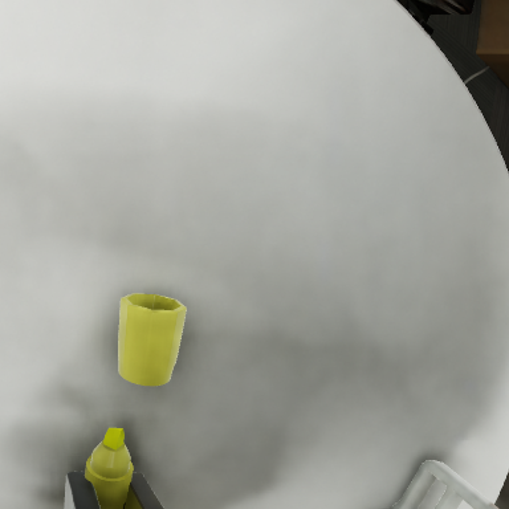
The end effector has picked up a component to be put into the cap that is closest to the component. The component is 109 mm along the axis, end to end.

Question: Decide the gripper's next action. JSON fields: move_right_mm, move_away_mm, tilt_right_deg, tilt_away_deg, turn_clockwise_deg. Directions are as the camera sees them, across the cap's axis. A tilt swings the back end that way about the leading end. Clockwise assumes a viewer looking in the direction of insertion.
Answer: {"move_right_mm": 6.1, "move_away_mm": 6.0, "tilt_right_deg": 1, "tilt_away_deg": -3, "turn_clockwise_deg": 0}
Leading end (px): (117, 426)
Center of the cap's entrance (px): (144, 374)
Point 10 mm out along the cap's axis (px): (140, 403)
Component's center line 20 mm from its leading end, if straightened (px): (110, 477)
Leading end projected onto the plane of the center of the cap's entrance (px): (123, 380)
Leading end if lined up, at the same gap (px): (137, 420)
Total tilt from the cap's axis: 3.1 degrees
